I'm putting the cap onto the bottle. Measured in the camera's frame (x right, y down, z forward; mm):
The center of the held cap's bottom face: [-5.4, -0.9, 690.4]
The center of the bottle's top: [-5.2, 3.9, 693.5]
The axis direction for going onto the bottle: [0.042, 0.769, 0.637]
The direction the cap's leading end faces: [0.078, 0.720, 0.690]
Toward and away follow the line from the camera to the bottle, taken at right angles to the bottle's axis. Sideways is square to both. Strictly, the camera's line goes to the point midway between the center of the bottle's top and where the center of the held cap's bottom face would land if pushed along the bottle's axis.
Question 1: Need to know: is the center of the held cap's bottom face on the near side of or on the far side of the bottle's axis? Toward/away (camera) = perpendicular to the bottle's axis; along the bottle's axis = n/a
Far side

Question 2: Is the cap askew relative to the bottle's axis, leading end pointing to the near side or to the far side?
Far side

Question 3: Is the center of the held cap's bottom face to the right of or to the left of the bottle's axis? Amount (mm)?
0 mm

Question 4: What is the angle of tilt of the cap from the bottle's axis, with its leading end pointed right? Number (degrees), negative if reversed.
2
